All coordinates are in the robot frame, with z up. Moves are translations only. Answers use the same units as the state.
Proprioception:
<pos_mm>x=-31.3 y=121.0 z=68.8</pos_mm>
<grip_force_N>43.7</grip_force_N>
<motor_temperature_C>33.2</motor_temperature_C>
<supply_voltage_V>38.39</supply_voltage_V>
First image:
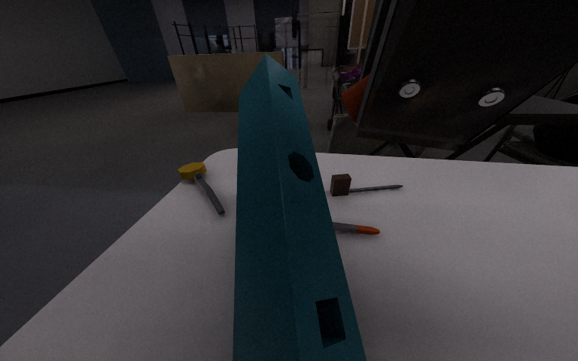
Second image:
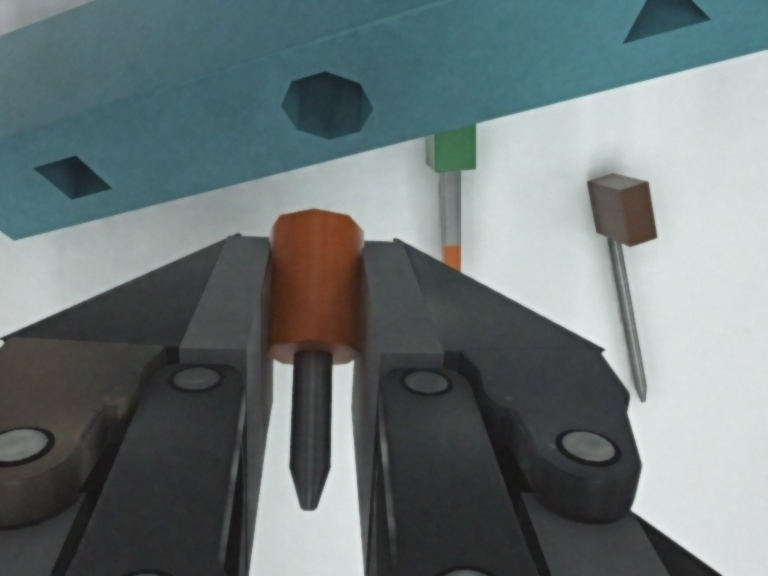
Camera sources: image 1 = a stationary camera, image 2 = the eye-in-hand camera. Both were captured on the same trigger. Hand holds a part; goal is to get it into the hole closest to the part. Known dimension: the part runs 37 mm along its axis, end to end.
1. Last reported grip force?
43.7 N
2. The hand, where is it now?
x=-31.3 y=121.0 z=68.8
